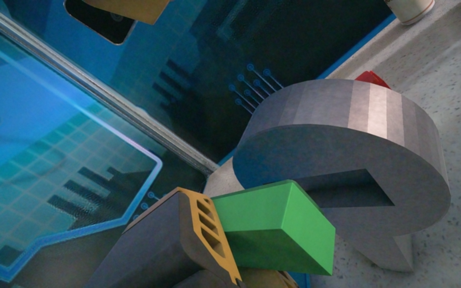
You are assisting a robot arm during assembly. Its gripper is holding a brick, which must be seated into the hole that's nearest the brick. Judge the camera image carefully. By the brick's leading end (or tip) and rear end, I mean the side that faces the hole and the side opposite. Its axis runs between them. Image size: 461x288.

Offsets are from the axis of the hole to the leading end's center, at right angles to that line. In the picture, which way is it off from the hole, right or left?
left
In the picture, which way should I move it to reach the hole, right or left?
right
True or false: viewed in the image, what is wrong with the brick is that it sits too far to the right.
False
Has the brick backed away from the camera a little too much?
No
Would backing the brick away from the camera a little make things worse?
No
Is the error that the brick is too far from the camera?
No
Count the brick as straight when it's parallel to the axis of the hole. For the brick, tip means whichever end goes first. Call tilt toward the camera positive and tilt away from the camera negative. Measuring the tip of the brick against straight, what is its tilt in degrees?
-6°
